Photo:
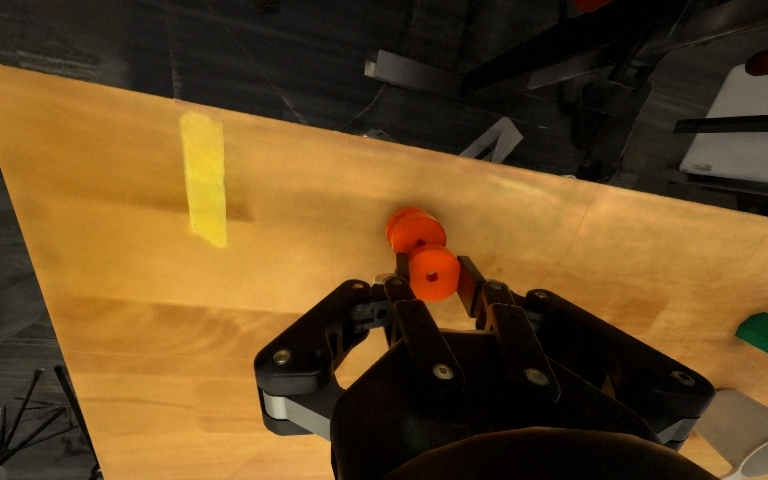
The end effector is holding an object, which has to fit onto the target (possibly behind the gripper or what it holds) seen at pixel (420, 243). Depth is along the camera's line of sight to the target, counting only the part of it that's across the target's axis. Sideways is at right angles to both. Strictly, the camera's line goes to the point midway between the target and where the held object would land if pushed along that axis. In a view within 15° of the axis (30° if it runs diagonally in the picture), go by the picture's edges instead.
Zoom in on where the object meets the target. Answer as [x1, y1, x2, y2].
[350, 180, 480, 310]
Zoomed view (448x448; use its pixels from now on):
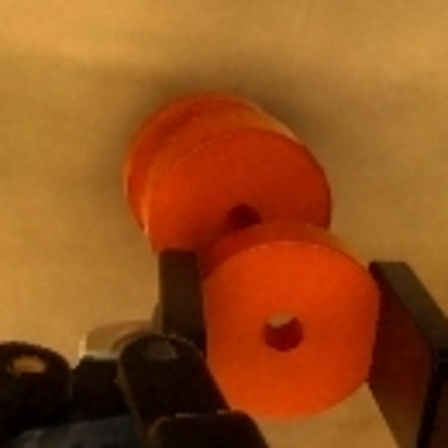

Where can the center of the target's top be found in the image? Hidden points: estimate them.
[242, 220]

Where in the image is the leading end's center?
[277, 308]

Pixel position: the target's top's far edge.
[283, 290]

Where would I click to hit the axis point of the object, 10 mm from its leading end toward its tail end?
[284, 333]

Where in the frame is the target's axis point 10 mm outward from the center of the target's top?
[255, 241]

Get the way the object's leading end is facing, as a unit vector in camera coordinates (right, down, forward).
[0.03, -0.35, 0.94]

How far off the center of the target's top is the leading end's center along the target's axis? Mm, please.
10 mm

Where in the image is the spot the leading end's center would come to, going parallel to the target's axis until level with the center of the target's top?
[263, 284]

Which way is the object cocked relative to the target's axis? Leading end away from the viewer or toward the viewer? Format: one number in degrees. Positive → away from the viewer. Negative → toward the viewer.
6.0

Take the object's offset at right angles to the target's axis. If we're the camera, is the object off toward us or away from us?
away from us

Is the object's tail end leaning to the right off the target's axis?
No
